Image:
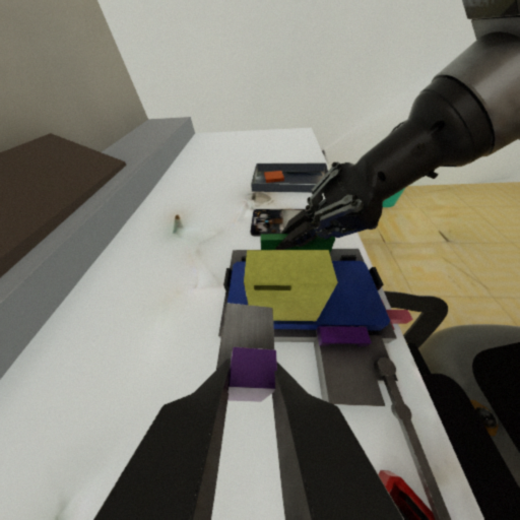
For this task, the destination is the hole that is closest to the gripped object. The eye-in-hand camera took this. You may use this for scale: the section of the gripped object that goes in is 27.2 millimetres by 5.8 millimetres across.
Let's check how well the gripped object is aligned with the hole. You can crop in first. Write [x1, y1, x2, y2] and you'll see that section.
[160, 220, 410, 470]
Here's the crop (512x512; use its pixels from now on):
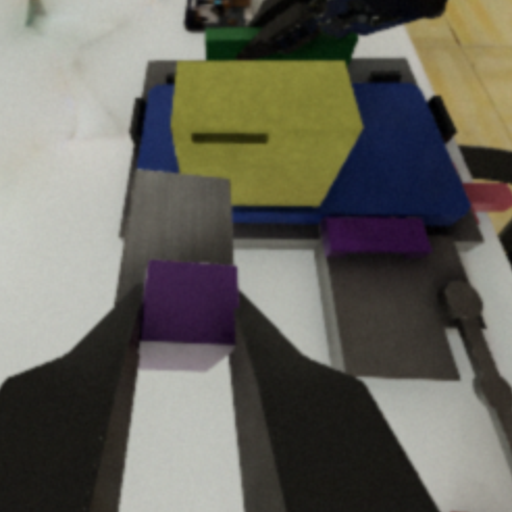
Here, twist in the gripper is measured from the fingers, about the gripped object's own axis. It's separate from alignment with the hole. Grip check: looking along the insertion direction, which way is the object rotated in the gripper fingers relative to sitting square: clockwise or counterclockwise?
Clockwise
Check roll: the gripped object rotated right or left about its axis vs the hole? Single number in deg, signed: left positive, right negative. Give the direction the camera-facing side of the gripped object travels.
-12
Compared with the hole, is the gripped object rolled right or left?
Right
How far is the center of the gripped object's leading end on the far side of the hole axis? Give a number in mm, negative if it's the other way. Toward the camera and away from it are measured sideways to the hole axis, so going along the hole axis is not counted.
-19.6
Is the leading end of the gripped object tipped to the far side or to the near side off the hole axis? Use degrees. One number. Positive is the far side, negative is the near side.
6
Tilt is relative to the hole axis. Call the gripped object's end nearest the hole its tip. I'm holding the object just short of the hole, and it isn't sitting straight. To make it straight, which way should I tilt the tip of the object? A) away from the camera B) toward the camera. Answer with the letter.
B
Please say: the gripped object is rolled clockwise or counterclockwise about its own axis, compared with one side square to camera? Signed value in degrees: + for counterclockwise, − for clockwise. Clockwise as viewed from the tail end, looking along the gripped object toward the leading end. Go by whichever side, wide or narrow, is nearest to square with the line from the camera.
-6
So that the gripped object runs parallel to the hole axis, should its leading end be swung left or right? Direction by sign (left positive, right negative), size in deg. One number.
-1
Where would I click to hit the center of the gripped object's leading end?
[182, 177]
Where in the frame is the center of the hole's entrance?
[229, 138]
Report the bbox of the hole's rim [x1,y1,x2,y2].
[190, 133, 269, 143]
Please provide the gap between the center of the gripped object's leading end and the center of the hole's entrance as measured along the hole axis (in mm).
24.9
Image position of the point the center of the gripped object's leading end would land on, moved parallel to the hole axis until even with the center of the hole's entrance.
[187, 107]
